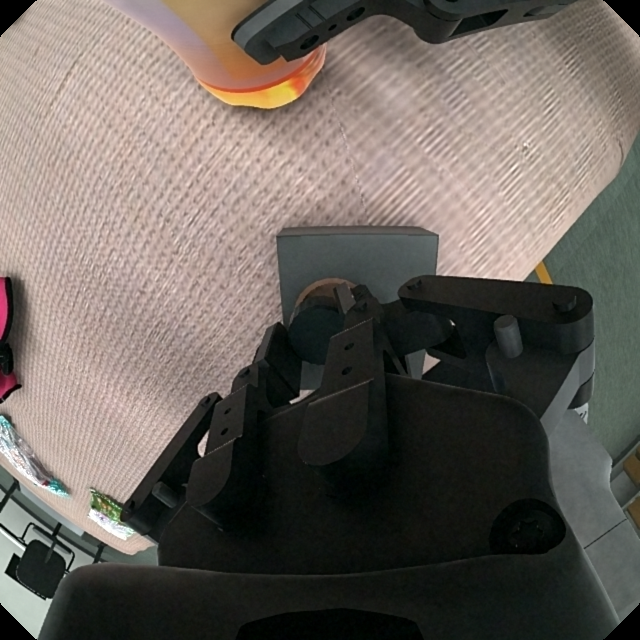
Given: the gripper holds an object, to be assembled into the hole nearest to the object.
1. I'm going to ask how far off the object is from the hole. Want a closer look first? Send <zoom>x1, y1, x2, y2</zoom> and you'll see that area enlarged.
<zoom>240, 200, 420, 380</zoom>
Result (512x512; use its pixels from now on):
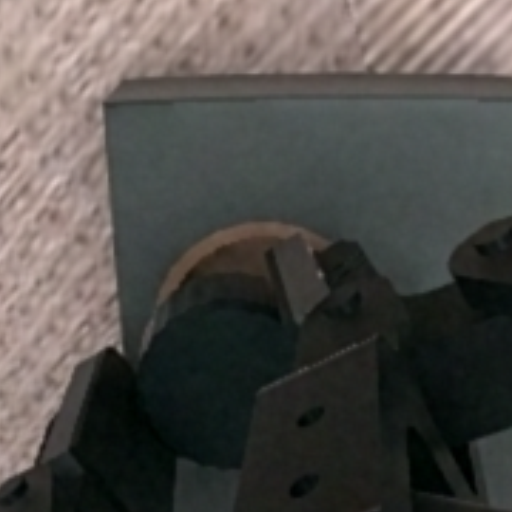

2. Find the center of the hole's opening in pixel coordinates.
(263, 327)

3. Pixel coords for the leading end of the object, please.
(231, 357)

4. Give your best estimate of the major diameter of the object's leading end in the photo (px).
179 px

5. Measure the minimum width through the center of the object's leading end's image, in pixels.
165 px

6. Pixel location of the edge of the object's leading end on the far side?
(238, 436)

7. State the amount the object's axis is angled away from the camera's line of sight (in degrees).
22°

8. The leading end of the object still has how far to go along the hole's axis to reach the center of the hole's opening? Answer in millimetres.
12 mm

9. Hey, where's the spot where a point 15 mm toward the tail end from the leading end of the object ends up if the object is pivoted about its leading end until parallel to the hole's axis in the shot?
(232, 398)

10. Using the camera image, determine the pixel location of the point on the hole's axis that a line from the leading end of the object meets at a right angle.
(266, 355)

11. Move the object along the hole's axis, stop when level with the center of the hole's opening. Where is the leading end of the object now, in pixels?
(230, 329)

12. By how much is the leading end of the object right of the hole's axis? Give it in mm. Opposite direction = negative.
-6

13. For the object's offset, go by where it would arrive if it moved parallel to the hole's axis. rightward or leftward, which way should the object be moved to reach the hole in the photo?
rightward

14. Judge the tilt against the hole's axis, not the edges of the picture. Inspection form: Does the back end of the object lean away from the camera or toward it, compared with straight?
The back end leans 4° toward the camera.

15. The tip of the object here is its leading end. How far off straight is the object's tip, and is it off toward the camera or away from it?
4°, away from the camera
